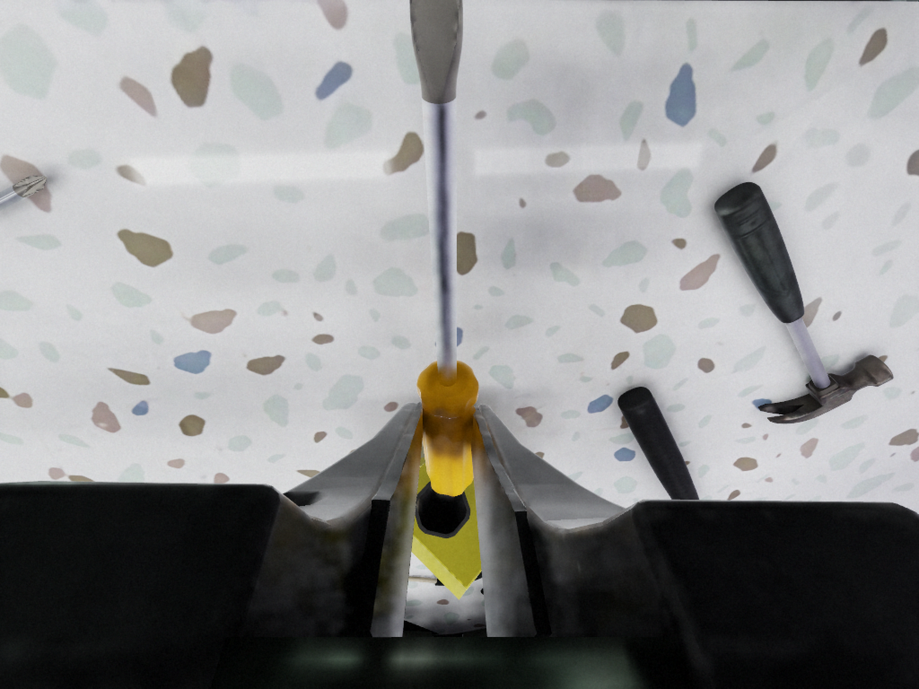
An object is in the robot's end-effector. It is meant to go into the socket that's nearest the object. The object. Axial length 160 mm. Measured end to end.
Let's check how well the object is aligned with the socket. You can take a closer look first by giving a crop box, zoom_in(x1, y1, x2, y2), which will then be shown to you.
zoom_in(320, 390, 520, 590)
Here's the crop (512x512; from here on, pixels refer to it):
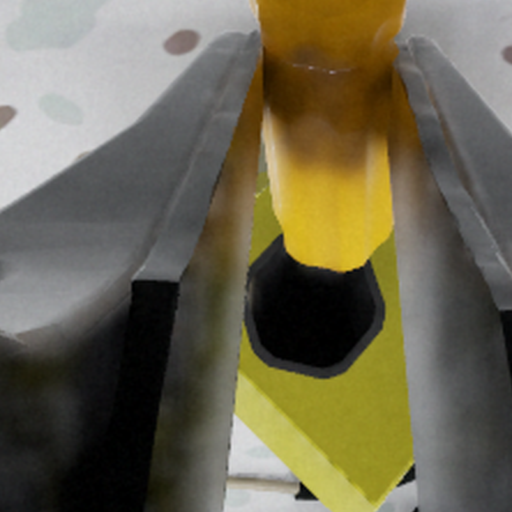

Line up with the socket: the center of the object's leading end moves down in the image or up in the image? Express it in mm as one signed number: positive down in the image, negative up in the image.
3.6

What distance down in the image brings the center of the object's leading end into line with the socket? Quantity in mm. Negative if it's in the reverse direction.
3.6

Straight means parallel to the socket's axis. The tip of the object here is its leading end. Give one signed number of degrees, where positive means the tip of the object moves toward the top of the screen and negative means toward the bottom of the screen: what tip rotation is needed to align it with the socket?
3.9

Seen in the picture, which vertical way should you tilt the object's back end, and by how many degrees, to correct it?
Down, 3.9°

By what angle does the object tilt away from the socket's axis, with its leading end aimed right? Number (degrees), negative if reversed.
3.8

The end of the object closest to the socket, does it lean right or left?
It leans right.

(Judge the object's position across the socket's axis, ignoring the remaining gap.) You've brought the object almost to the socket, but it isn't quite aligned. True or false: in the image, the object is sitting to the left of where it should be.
False

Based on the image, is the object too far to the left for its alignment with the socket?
No

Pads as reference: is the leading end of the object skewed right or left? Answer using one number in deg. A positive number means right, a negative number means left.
0.5

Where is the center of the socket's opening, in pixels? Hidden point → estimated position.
(311, 301)

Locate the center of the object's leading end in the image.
(334, 218)

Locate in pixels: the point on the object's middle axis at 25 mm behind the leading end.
(332, 146)

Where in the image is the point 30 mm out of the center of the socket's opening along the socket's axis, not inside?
(319, 249)

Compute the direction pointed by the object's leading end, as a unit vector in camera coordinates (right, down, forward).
[-0.01, 0.61, 0.79]

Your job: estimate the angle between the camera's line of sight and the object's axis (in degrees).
21.8

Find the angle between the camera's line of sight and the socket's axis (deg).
14.5

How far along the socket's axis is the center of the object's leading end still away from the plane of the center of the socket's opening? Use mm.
Can't tell exactly from nearly end-on: roughly 17 to 40 mm. A look from the side would help.

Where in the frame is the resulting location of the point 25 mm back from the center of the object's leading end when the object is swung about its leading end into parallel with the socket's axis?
(344, 158)

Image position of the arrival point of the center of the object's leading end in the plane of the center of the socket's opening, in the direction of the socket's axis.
(323, 280)

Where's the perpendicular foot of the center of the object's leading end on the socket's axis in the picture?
(320, 242)
